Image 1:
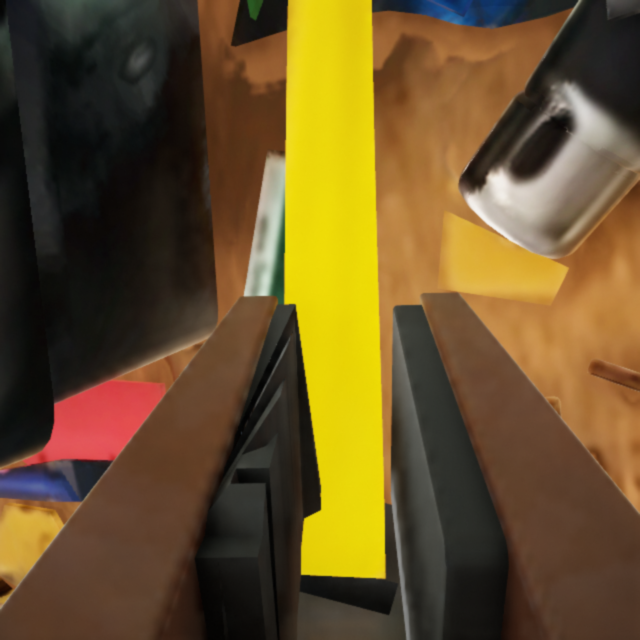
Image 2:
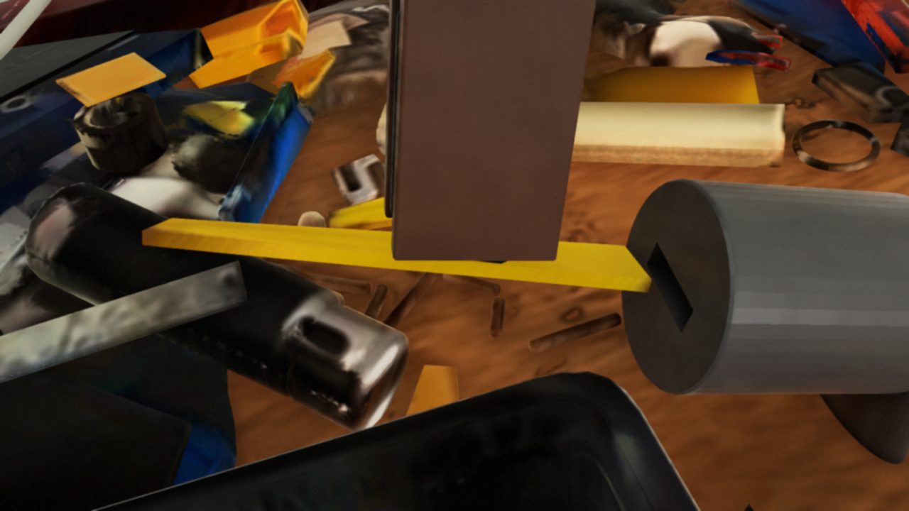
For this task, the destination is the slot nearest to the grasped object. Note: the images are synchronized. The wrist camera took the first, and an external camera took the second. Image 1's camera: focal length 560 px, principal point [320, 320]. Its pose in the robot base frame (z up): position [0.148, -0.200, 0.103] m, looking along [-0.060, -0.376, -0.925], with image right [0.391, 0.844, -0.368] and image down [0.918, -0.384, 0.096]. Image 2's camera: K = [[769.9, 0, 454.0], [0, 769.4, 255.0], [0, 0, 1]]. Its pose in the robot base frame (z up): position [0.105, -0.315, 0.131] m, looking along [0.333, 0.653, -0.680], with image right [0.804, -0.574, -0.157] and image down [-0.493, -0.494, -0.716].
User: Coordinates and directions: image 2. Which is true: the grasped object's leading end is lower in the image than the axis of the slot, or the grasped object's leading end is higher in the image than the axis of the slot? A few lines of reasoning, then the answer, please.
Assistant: Leading end at [636, 267], slot at [668, 286]
Gap along the axis ≈ 7.3 mm
Pushed straight in, it lands at [672, 269]
Its miss has a component of 17.1 px up in the image
Scale that way ≈ 5.42 px/mm
Offset = 17.1 / 5.42 = 3.2 mm
Final answer: Higher
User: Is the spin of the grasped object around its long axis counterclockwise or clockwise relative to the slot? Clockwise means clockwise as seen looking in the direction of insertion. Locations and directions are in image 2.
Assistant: Counterclockwise
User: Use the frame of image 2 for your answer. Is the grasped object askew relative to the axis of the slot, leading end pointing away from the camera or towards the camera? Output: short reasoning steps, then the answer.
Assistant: If it were straight, the grasped object would be seen about 63° from end-on
It's seen about 68° from end-on
Its back end leans 68 - 63 = 5° away from the camera, so its leading end points towards the camera
Final answer: Towards
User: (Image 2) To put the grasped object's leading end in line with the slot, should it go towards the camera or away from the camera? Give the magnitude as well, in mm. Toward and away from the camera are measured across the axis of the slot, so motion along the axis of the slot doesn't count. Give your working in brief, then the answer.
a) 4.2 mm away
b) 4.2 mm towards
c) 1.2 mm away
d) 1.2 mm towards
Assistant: Image 2: leading end at [636, 267], slot at [668, 286]
Image 1: leading end at [333, 569], slot at [337, 584]
Let g be the gap along the axis, d the offset away from image 2's camera, and s the offset downward in image 2
s ≈ -3.1 mm
In image 2 it looks 5.8 mm out along the axis: 0.87 g + 0.49 d + 0.01 s = 5.8
In image 1 it looks -0.3 mm across the axis (right is positive): 0.96 d - 0.29 s = -0.3
Solving: g = 7.4 mm, d = -1.2 mm
Final answer: c
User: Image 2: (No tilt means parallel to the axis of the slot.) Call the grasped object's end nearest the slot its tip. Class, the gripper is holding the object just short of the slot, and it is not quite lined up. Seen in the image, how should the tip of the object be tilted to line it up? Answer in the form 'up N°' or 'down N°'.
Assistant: up 2°
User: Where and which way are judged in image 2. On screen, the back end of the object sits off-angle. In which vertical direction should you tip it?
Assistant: Down
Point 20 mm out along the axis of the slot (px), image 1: [325, 486]
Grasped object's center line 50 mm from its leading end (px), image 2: [359, 246]
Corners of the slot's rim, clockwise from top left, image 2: [656, 242], [693, 310], [681, 333], [646, 264]
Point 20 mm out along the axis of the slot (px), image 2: [567, 283]
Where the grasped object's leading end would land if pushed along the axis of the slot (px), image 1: [337, 603]
